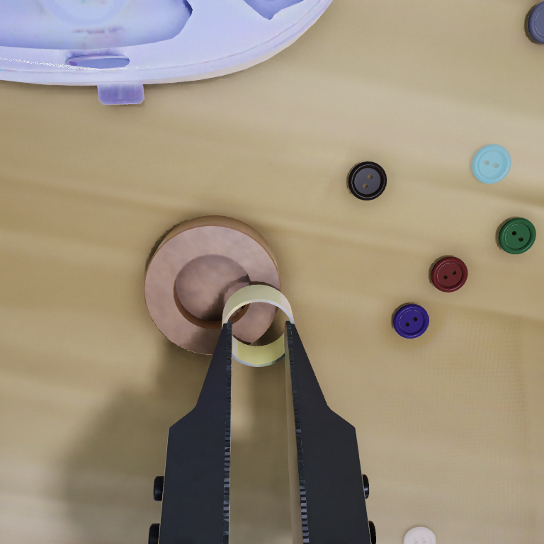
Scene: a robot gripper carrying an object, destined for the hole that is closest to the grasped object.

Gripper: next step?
Swing the object's rear end 3 degrees toward the camera, pivoting on its leading end. Move the object 12.8 mm left and 5.7 mm toward the camera. Then slide it straight in.
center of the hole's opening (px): [212, 292]
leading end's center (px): [257, 317]
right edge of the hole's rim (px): [252, 293]
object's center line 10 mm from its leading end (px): [258, 332]
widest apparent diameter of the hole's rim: 79 px
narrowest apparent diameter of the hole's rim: 74 px
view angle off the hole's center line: 18 degrees
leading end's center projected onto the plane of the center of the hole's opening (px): [257, 313]
